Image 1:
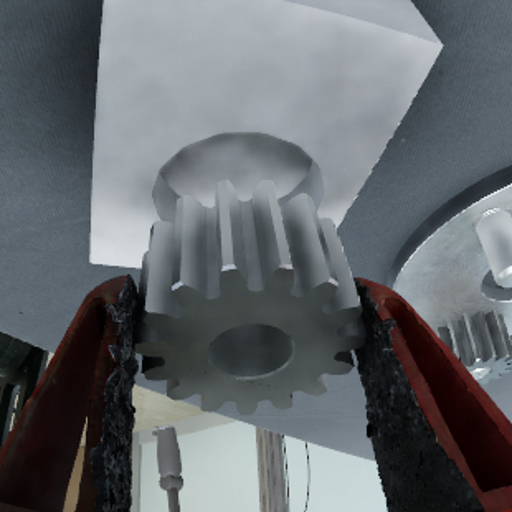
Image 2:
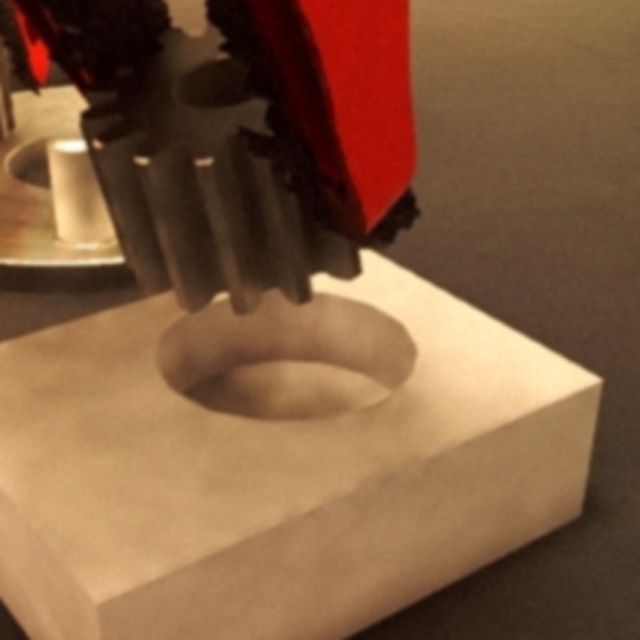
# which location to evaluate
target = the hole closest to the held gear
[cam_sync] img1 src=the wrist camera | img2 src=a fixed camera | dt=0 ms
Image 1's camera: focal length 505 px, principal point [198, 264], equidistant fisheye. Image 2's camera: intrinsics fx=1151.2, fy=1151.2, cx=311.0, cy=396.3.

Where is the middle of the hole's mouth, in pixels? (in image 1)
[238, 198]
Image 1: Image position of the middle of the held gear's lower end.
[242, 261]
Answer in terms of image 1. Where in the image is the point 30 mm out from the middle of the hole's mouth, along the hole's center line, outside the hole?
[246, 300]
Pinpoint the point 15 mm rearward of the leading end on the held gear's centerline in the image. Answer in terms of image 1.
[247, 312]
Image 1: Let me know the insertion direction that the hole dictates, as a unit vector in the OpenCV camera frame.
[-0.01, -0.82, 0.57]
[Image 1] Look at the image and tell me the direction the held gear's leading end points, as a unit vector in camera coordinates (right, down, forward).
[0.00, -0.66, 0.75]
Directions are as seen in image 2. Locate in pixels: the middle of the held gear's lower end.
[262, 229]
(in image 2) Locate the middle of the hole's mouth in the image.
[286, 349]
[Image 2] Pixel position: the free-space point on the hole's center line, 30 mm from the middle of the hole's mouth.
[284, 178]
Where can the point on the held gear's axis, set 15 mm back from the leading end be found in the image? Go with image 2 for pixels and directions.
[242, 142]
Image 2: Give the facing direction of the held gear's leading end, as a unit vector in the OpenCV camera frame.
[0.16, 0.73, 0.67]
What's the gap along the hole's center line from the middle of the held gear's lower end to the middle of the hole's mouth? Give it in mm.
23.9 mm
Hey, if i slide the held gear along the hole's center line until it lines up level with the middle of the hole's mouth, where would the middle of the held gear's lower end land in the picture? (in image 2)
[265, 364]
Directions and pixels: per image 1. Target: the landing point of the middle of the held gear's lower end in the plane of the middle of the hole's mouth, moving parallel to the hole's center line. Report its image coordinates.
[236, 181]
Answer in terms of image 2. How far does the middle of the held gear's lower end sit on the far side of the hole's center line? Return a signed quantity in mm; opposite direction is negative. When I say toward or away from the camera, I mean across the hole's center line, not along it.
-4.8
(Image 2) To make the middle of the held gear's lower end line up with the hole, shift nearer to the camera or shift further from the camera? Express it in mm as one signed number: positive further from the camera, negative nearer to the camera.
4.8
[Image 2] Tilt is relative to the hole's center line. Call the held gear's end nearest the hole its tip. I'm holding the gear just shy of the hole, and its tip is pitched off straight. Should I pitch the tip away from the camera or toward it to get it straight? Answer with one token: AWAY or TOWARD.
TOWARD
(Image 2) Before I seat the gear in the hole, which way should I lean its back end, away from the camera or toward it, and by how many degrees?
Away from the camera, by 10 degrees.
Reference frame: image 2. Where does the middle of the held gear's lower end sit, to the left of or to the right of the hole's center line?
Left
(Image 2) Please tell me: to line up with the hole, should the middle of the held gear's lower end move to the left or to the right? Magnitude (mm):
3.5 mm right
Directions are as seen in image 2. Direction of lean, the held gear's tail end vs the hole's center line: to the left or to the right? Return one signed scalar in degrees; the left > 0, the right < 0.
10
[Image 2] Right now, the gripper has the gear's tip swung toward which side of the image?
Right
